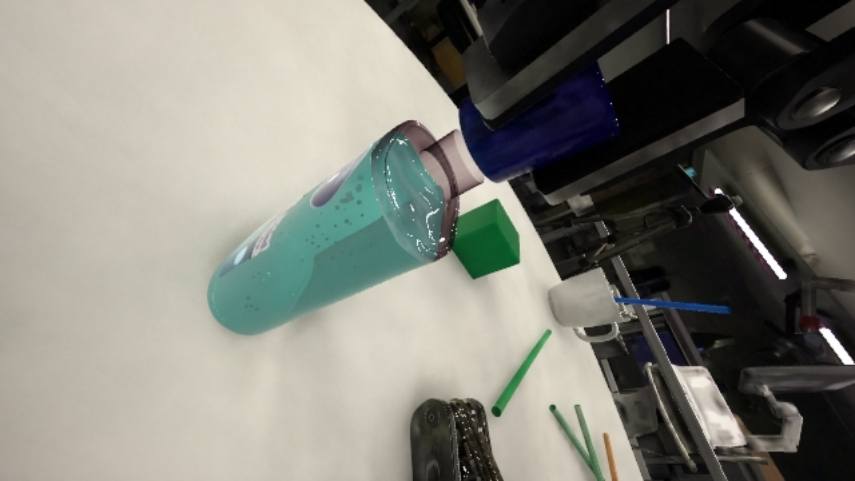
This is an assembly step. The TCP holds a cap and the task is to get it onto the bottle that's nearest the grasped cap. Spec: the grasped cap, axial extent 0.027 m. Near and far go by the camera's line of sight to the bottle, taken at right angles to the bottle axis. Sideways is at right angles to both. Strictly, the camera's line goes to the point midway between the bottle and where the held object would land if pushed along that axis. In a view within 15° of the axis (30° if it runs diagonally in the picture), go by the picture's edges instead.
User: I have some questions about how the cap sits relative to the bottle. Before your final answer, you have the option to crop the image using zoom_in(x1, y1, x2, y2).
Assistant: zoom_in(350, 0, 680, 330)
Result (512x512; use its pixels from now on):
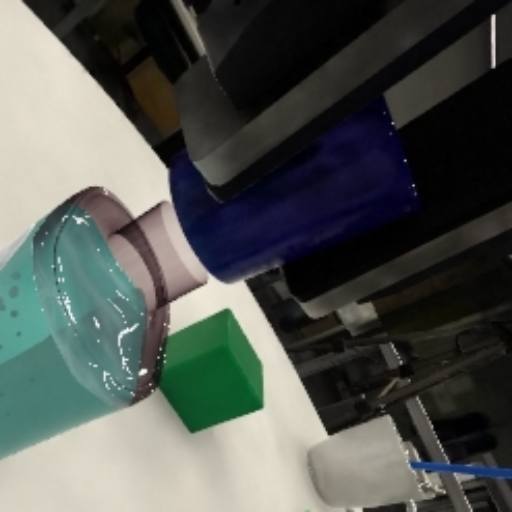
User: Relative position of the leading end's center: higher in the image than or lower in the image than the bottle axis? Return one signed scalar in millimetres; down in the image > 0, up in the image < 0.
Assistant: -1
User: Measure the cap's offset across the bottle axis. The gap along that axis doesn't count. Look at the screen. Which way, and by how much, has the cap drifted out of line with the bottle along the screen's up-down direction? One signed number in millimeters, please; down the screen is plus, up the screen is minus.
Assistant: -1 mm
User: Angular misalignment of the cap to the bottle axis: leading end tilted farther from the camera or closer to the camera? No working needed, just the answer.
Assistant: Farther
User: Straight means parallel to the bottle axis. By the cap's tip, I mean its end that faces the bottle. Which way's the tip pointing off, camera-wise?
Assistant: Away from the camera.
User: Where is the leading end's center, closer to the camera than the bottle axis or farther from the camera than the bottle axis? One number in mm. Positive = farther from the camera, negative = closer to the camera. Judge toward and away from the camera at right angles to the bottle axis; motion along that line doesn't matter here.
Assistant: 1
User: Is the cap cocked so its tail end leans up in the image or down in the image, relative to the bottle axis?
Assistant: Down
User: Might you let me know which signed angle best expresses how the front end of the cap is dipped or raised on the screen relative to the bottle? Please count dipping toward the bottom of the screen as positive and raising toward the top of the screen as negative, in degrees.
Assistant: -3°
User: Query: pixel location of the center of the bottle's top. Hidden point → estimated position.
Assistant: (133, 272)
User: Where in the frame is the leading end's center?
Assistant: (207, 220)
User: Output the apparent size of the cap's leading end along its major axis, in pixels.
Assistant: 141 px
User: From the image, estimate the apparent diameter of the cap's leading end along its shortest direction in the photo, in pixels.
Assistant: 50 px
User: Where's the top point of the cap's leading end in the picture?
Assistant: (177, 153)
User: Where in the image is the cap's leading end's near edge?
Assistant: (182, 233)
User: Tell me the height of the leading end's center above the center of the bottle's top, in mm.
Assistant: 15 mm
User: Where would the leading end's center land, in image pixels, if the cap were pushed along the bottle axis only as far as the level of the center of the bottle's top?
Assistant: (132, 264)
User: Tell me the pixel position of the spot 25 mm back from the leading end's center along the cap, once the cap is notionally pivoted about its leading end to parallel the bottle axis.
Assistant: (372, 123)
